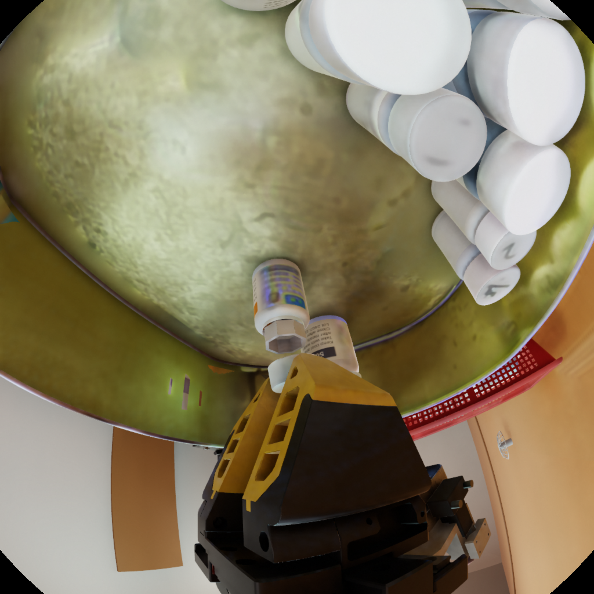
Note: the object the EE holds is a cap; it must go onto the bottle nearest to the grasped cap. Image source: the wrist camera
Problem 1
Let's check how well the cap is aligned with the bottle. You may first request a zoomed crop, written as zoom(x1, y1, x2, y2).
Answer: zoom(250, 290, 350, 390)
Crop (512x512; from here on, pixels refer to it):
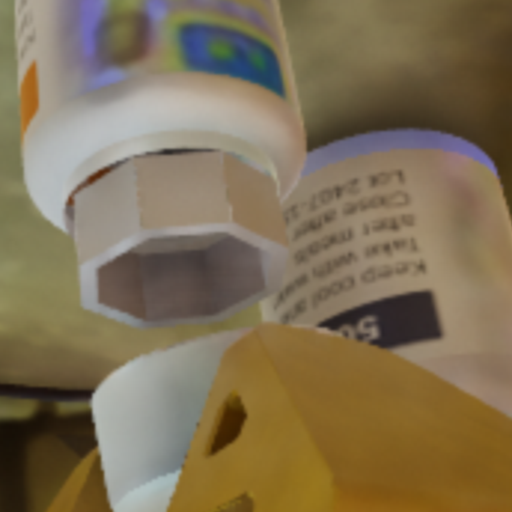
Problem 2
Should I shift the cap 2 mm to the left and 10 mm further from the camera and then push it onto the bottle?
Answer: Not yet. That move goes the wrong way. Swing the cap's back end 4 deg to the left and 6 deg nearer to the camera, pivoting on its leading end. Move the cap 2 mm to the left and 10 mm nearer to the camera. Then guide it straight on.
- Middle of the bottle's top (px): (181, 279)
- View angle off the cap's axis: 72 deg
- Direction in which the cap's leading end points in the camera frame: [-0.21, -0.82, 0.53]
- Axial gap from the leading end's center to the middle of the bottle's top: 5 mm
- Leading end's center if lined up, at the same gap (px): (188, 332)
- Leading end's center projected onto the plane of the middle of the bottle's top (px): (215, 326)
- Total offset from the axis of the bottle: 10 mm
